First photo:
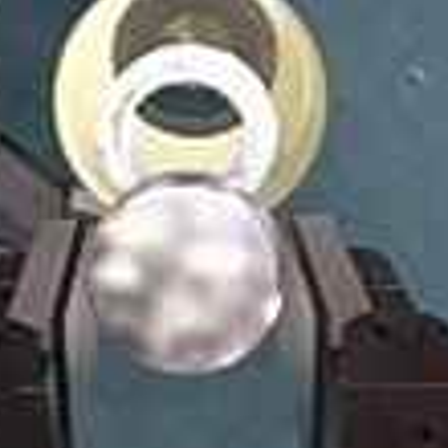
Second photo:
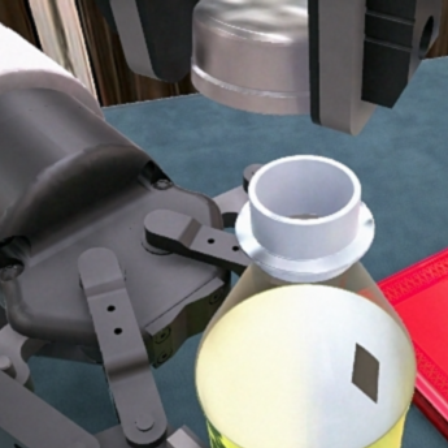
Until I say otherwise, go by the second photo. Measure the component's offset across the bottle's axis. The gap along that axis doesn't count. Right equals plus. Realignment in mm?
5.8 mm

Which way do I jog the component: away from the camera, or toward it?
away

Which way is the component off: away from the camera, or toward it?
toward

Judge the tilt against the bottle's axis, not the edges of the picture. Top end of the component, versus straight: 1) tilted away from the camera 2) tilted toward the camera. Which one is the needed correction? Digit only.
2

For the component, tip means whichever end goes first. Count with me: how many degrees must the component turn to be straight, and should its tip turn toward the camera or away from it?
8 degrees, away from the camera.

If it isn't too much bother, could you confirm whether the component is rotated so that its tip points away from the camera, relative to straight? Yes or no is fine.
No

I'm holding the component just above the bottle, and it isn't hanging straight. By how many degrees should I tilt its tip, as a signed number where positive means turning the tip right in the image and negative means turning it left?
5°

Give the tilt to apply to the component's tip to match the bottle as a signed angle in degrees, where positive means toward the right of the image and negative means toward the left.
+5°

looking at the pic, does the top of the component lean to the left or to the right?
right
